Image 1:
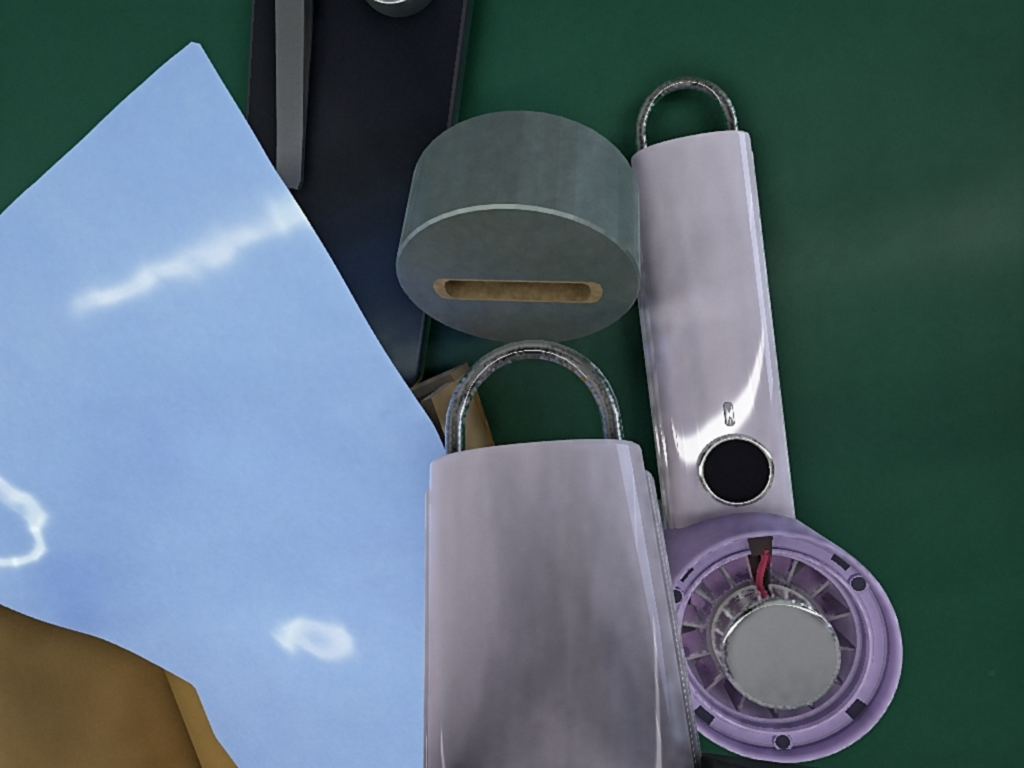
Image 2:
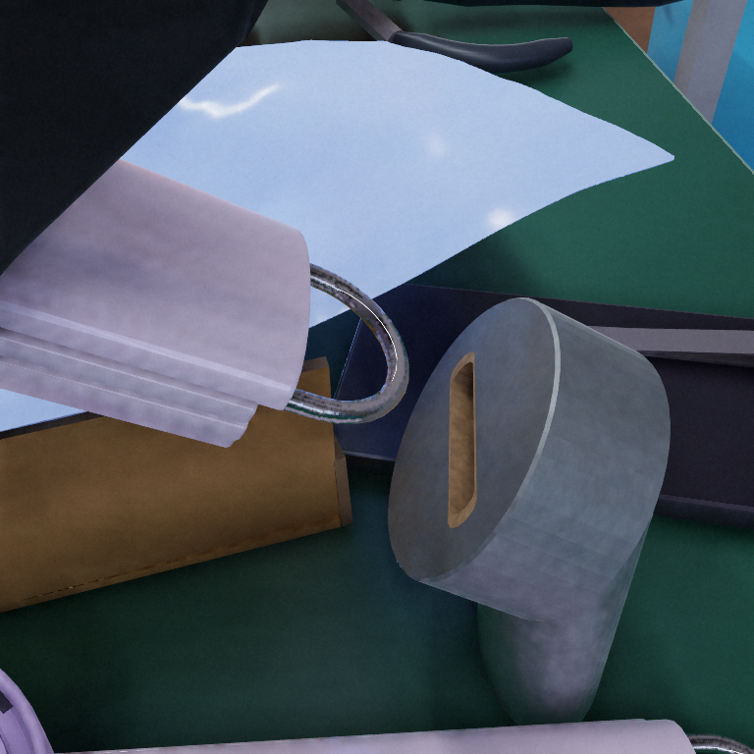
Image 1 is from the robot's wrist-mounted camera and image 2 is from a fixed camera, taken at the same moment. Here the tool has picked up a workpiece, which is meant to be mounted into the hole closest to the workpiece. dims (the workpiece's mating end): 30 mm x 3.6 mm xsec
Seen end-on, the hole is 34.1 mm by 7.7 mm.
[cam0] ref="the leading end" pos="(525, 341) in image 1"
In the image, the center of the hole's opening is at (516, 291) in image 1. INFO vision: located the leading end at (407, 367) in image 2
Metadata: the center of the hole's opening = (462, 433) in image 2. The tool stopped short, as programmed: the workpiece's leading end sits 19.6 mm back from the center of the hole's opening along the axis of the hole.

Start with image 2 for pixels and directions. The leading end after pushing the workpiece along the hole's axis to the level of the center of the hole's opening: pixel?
(504, 411)
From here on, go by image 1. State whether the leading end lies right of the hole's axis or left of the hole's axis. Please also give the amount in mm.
Right, 3 mm
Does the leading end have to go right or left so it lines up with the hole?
Left
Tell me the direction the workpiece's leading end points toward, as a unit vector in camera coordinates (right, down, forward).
[-0.06, -0.92, 0.39]
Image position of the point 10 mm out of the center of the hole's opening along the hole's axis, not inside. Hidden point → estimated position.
(513, 329)
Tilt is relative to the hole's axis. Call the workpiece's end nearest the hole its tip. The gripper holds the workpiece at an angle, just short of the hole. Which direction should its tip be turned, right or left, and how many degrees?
Right, 8 degrees
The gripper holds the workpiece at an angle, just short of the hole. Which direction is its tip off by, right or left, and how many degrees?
Left, 8 degrees
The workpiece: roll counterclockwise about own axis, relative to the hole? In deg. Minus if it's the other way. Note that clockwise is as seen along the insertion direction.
1
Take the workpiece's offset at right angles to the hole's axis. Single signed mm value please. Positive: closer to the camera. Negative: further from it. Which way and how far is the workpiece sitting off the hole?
14
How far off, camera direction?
14 mm too close to the camera.
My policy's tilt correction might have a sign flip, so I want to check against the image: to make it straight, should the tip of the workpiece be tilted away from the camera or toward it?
The tip should be tilted toward the camera.
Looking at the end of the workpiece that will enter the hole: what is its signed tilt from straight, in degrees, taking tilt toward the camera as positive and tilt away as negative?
-2°
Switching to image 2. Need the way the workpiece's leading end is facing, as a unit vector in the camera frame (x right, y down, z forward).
[0.86, 0.28, 0.42]
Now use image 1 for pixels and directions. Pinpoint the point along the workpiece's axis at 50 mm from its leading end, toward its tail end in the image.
(549, 631)
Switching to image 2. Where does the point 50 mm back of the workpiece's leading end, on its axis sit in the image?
(104, 266)
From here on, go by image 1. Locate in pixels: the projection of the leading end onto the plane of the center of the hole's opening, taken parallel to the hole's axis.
(531, 256)
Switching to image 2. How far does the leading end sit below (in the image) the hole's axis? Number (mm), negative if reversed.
-7
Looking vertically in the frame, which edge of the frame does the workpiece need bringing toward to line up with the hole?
The bottom edge
